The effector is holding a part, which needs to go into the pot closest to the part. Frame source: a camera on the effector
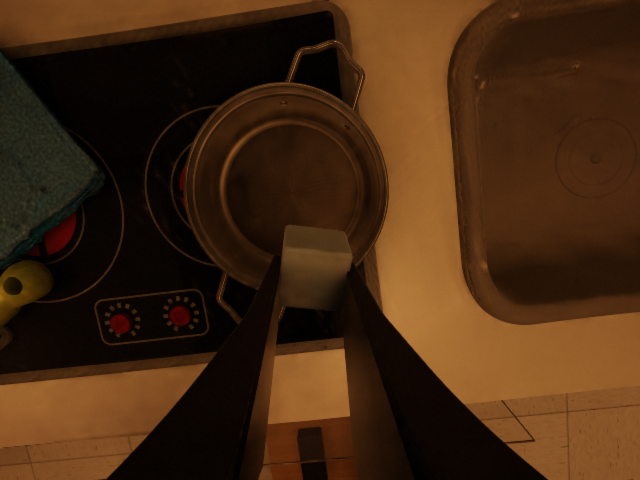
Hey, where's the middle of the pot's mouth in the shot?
(285, 192)

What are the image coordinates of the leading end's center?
(312, 253)

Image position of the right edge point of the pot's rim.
(386, 192)

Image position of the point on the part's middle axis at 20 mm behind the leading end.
(313, 277)

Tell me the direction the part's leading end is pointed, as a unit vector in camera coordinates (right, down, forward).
[-0.05, -0.40, 0.91]

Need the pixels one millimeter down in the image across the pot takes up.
2.1

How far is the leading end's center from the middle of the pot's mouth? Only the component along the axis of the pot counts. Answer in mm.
Can't tell exactly when looking along the axis: roughly 25 to 43 mm. A side view would help.

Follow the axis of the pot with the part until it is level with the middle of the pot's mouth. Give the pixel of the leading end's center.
(315, 243)

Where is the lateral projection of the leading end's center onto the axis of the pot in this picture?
(276, 193)

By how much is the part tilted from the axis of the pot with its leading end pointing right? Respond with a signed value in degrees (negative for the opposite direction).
-4

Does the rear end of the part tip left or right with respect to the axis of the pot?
right

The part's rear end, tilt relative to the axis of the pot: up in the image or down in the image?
down

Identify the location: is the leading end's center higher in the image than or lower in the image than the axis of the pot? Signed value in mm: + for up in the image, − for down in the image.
-24

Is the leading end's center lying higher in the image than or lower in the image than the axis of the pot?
lower

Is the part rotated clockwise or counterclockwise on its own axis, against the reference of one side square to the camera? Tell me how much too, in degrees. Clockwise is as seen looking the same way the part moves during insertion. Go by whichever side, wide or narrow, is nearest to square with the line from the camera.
clockwise, 11°

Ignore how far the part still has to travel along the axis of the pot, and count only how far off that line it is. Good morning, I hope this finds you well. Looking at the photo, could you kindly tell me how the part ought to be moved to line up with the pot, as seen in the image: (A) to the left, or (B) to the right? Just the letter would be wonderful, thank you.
A

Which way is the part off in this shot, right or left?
It's off to the right.

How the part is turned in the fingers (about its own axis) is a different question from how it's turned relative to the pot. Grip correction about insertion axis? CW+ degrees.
-5°

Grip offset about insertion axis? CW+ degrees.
+5°
